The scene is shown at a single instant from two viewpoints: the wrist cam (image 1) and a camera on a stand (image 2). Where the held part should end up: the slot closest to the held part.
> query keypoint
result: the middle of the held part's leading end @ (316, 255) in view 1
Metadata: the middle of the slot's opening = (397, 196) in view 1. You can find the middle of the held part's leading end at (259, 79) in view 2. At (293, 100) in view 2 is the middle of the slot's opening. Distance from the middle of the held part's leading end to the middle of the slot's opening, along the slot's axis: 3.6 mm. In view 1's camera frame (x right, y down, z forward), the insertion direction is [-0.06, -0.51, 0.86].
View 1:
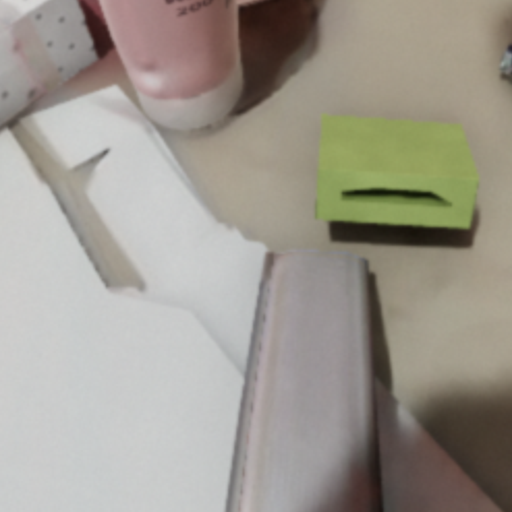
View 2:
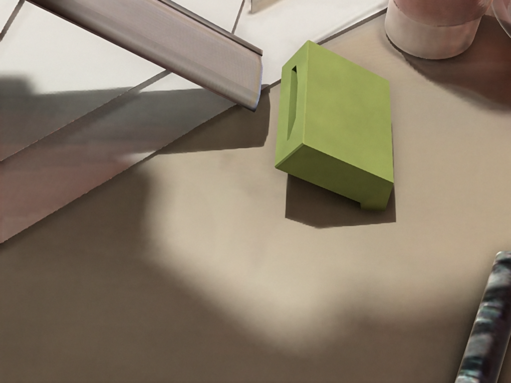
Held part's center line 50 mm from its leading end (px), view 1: (310, 364)
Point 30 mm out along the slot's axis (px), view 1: (404, 256)
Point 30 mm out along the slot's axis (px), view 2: (217, 65)
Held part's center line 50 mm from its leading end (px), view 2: (144, 19)
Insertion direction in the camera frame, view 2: [0.86, 0.33, 0.40]
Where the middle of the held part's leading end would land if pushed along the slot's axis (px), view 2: (267, 83)
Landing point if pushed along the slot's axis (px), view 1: (317, 248)
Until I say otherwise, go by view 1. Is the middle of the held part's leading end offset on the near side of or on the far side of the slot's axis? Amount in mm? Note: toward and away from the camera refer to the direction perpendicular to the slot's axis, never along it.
Far side, 17.7 mm
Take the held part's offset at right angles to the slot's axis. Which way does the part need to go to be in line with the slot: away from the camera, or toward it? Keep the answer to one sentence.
It needs to go toward the camera.
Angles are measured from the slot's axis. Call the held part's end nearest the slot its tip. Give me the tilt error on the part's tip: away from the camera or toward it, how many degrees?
Away from the camera, 3°
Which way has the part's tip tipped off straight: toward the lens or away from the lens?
Away from the lens, by 3°.
